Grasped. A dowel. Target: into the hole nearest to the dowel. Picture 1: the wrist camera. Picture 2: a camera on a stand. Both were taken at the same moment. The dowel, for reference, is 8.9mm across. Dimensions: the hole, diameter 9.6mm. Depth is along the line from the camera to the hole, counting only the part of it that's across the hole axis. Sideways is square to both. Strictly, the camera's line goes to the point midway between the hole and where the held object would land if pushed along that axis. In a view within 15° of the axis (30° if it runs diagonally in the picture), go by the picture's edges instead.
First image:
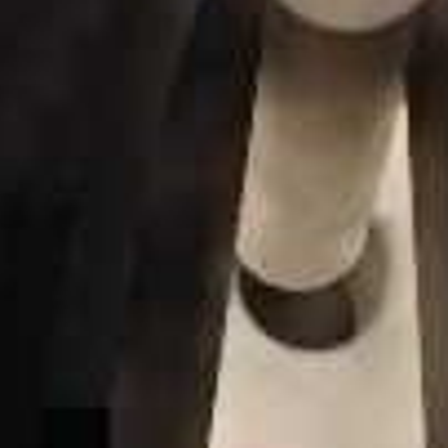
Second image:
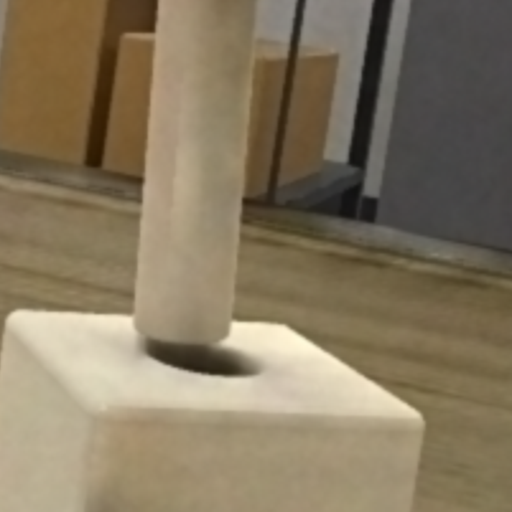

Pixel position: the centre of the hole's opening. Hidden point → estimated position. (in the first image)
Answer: [314, 270]
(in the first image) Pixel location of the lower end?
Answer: [298, 223]
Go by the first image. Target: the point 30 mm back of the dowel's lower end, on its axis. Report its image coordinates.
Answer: [326, 68]
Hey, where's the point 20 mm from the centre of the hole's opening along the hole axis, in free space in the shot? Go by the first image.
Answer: [358, 183]
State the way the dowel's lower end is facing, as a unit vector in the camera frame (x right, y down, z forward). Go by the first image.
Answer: [-0.09, 0.45, 0.89]
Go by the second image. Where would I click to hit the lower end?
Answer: [181, 331]
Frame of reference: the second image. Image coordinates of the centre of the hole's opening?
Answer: [205, 356]
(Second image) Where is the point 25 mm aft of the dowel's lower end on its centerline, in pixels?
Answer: [203, 60]
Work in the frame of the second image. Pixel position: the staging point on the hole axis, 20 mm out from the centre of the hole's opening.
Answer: [238, 139]
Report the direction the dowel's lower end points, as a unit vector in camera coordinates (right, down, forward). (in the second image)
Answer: [-0.08, 0.99, 0.13]
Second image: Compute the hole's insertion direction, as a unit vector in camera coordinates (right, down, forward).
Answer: [-0.14, 0.98, 0.10]
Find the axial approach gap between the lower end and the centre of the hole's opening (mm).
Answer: 1.5 mm
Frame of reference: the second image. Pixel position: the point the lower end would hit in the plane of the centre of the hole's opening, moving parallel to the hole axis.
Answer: [178, 348]
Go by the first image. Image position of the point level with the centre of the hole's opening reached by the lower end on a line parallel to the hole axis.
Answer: [295, 229]
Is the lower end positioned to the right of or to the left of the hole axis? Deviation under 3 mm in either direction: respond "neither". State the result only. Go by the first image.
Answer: neither
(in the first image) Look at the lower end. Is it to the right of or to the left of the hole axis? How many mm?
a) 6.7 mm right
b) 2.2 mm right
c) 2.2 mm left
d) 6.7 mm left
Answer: c
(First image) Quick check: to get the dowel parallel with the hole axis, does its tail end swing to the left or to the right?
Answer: Right
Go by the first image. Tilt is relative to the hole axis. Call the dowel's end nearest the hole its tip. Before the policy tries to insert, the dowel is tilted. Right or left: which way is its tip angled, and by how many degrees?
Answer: Right, 4 degrees
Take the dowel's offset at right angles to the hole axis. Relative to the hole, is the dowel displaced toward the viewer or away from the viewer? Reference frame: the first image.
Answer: Away from the viewer
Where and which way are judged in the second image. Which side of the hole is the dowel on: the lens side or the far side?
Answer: the far side
